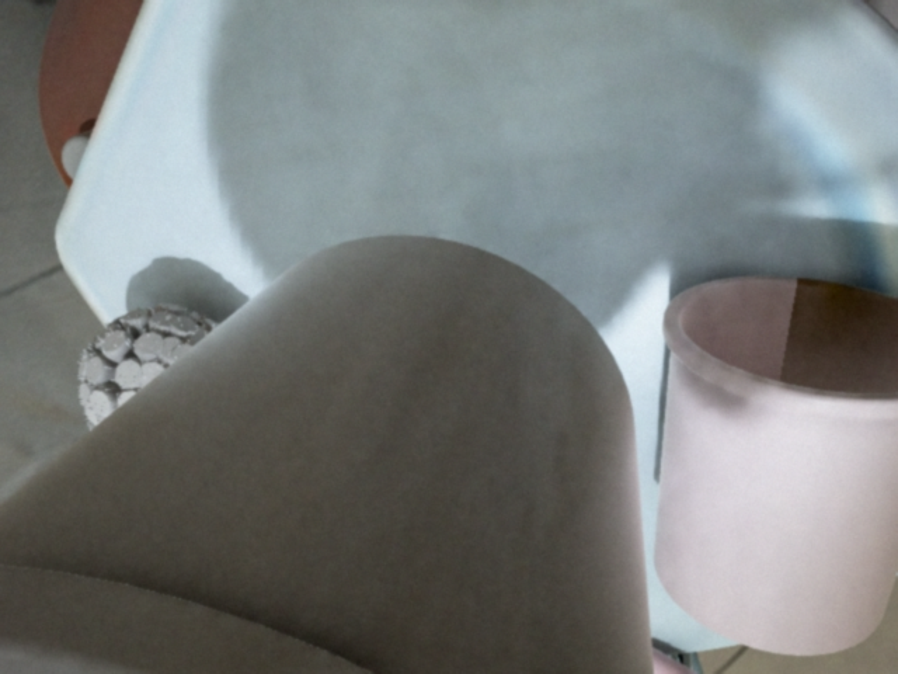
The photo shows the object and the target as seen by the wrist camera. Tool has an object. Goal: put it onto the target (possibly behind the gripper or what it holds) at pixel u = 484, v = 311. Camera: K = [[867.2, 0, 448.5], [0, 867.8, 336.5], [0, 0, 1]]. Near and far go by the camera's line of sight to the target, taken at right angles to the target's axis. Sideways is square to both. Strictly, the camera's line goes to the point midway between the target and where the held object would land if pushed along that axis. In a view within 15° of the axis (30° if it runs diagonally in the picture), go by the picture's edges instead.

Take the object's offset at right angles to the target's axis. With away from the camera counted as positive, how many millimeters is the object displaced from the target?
-8.4 mm
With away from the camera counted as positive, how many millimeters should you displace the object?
8.4 mm
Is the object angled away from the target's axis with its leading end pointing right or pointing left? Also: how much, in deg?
4 degrees left
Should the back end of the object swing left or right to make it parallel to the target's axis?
Left
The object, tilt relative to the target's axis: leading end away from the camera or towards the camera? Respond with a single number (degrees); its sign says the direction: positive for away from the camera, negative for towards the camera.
-7
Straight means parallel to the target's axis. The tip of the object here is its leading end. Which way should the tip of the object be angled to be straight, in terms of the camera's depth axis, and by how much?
Away from the camera, 7°
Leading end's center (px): [427, 421]
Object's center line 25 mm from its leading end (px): [406, 468]
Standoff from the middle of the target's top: 119.8 mm
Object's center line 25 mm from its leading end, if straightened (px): [405, 458]
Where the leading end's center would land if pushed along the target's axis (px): [497, 299]
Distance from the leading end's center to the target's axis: 8.8 mm
